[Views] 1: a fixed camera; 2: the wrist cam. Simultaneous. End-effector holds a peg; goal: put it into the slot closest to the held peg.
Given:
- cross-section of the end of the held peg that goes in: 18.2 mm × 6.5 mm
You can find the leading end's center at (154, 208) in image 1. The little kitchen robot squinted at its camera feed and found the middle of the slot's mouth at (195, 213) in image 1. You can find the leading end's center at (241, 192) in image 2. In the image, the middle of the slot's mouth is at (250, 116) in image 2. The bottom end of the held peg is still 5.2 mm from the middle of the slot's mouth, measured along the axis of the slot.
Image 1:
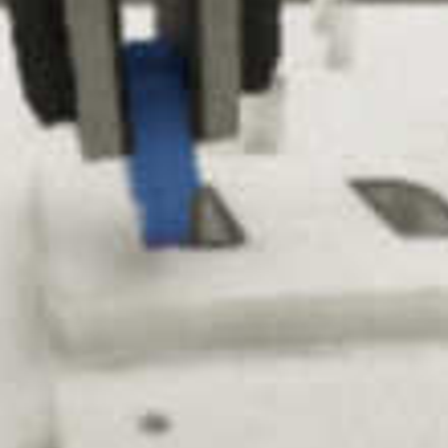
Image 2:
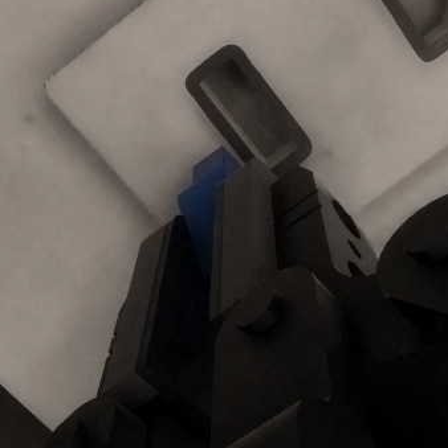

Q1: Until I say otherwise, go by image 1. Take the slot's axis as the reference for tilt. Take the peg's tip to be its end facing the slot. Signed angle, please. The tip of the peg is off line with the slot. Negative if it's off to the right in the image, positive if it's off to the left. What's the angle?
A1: -4°

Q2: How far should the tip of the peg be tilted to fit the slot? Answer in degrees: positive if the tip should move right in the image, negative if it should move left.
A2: -4°

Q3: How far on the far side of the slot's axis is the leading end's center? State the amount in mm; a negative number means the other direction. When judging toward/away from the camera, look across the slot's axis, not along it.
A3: -10

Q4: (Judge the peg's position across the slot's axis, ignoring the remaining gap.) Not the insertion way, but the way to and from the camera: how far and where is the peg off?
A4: 10 mm too close to the camera

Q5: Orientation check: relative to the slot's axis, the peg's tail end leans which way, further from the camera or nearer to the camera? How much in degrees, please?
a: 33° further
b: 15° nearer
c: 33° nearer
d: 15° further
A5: b

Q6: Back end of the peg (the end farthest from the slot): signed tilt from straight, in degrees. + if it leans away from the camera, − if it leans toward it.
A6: -15°
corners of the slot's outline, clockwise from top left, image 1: (161, 189), (203, 188), (234, 240), (186, 242)
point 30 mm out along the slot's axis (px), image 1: (202, 34)
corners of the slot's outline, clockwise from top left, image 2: (197, 84), (232, 56), (300, 147), (267, 172)
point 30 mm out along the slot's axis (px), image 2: (251, 151)
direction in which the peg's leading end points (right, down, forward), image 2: [-0.14, -0.59, 0.79]
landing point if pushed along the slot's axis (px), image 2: (242, 184)
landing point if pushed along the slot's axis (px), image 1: (152, 240)
